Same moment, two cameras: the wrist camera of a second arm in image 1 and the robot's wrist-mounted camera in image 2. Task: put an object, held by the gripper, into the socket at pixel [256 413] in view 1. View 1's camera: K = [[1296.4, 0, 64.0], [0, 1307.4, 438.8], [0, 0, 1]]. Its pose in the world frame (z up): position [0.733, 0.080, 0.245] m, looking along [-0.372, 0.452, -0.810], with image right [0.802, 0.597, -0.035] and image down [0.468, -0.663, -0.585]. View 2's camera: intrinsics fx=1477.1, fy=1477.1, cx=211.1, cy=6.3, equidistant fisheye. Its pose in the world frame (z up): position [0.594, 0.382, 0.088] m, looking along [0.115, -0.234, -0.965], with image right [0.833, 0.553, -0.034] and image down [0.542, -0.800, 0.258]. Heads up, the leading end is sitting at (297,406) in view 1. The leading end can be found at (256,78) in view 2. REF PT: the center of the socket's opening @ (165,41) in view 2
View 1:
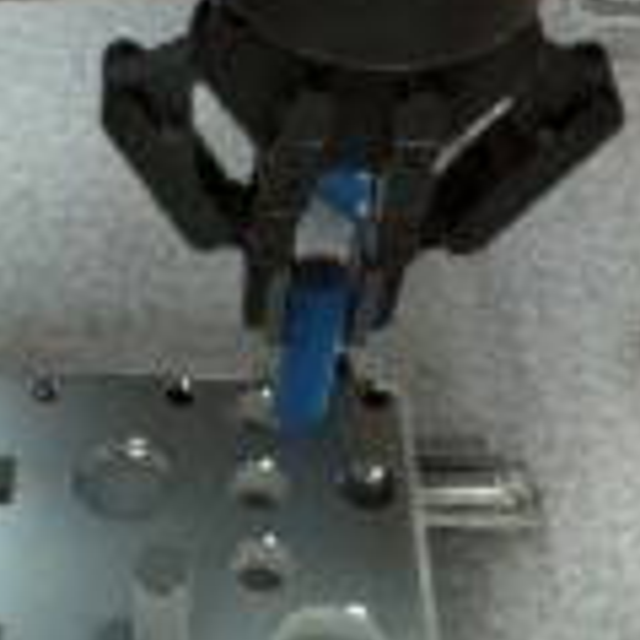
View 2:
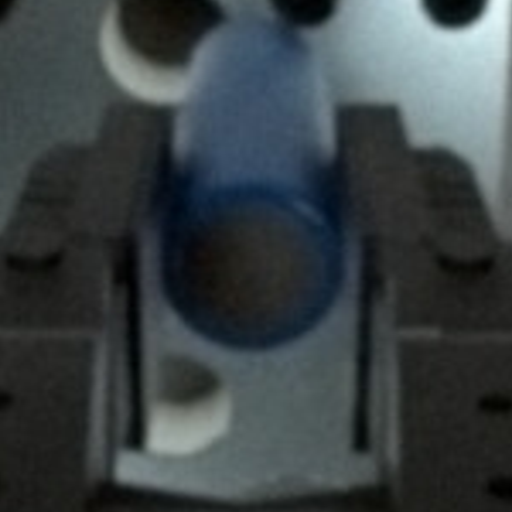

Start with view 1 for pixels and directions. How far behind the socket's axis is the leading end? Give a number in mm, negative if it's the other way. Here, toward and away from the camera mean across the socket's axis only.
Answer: -0.7

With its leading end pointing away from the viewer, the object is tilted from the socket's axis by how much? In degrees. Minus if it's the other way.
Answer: -1
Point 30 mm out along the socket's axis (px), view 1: (264,357)
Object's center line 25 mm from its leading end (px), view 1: (305,358)
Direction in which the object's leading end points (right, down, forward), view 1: [0.04, 0.60, 0.80]
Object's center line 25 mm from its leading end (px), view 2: (254,139)
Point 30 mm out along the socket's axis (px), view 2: (149,110)
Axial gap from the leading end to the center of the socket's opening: 7.9 mm
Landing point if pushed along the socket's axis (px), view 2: (256,61)
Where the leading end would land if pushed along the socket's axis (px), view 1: (294,421)

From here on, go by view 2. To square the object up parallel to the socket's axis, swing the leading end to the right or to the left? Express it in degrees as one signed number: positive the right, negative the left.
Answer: 0

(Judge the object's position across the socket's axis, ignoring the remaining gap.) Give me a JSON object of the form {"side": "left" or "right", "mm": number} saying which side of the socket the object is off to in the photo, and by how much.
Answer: {"side": "right", "mm": 13.1}

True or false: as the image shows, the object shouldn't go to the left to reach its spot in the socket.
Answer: False
